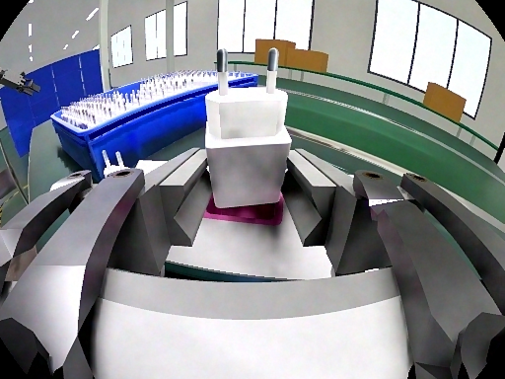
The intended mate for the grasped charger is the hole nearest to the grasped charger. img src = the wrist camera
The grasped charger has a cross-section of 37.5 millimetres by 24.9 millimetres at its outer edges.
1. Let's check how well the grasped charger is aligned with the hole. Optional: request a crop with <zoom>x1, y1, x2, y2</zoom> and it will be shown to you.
<zoom>140, 0, 420, 280</zoom>
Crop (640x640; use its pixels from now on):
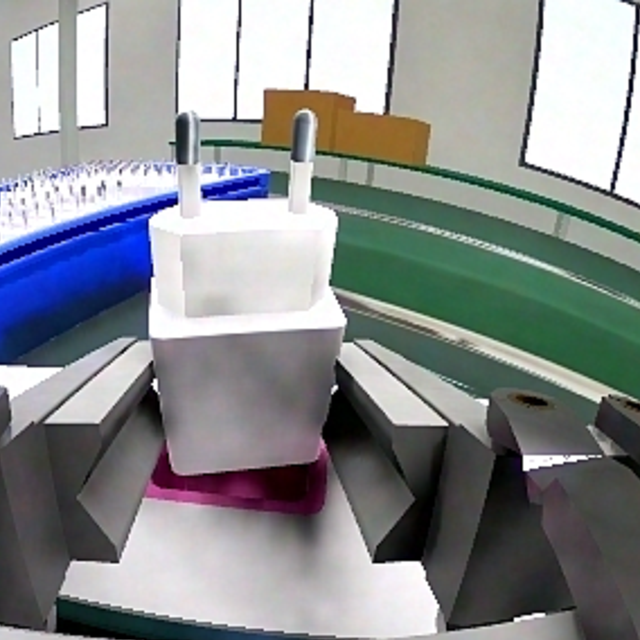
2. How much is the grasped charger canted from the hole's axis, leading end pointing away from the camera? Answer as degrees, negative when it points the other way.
-7
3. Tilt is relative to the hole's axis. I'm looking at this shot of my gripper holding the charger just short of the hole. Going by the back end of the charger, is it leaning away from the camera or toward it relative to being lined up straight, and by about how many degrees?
Away from the camera, 7°
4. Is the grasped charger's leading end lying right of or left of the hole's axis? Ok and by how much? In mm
right, 2.6 mm
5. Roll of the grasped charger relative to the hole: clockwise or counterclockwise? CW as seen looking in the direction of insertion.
counterclockwise
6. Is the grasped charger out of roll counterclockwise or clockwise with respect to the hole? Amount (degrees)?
counterclockwise, 16°
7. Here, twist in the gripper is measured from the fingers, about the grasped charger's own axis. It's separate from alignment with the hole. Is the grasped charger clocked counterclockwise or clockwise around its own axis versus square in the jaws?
counterclockwise
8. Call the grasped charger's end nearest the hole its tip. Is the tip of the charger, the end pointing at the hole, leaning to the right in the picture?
No
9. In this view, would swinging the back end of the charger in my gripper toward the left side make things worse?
No
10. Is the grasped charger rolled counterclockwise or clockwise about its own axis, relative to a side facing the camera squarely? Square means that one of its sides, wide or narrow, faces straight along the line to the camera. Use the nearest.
counterclockwise
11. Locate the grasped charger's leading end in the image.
[241, 433]
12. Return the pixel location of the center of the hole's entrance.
[233, 446]
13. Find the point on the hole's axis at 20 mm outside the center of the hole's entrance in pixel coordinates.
[226, 403]
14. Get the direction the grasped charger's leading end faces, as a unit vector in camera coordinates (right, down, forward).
[-0.03, 0.65, 0.76]
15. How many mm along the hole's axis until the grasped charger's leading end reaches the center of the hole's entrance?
6.2 mm
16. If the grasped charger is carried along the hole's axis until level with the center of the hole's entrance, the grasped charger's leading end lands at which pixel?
[243, 445]
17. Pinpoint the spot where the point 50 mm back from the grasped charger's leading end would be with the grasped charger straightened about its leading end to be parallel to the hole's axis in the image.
[221, 282]
